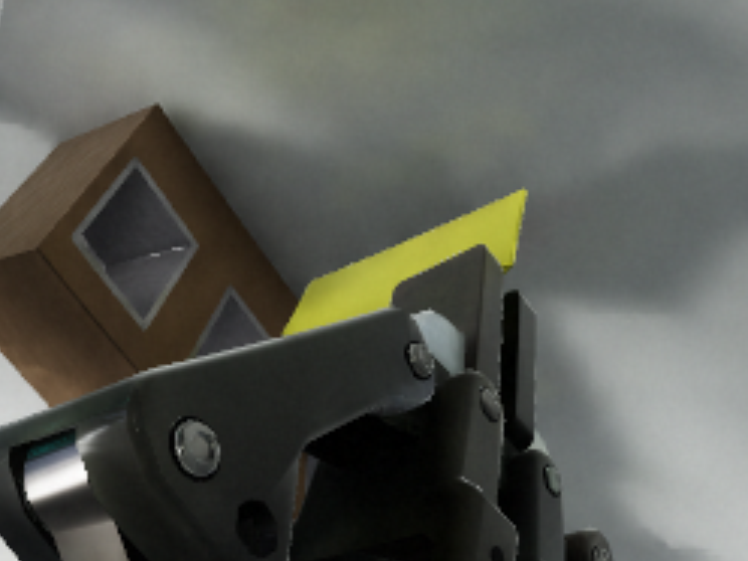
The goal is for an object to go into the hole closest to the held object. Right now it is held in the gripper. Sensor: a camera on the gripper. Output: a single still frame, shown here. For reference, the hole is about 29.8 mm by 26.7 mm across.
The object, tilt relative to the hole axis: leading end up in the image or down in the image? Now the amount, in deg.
6° down
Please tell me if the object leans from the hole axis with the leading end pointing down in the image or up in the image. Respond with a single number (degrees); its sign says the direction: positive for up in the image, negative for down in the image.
-6
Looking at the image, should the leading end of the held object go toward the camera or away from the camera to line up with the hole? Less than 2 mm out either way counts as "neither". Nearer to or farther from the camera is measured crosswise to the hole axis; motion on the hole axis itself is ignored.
Away
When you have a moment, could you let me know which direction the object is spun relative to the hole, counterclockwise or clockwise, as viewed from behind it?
Clockwise
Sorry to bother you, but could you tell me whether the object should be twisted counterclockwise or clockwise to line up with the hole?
Counterclockwise
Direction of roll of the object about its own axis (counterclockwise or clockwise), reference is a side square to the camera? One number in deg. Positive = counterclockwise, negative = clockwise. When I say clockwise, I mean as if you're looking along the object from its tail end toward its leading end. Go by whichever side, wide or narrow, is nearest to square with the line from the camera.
+31
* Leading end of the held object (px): (320, 354)
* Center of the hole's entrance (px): (237, 365)
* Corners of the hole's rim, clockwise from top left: (230, 293), (281, 359), (244, 438), (186, 372)
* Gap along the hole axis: 0.0334 m
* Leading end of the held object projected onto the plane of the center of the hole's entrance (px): (214, 371)
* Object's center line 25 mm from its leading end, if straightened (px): (413, 336)
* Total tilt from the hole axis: 6°
